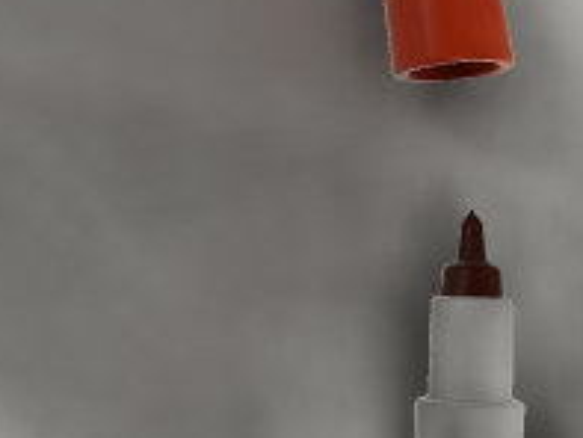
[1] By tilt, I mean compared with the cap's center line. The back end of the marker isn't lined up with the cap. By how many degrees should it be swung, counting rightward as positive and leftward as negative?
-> +7°

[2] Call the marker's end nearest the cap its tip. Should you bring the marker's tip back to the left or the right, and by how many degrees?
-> The left, 7°

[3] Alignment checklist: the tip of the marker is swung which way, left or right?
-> right
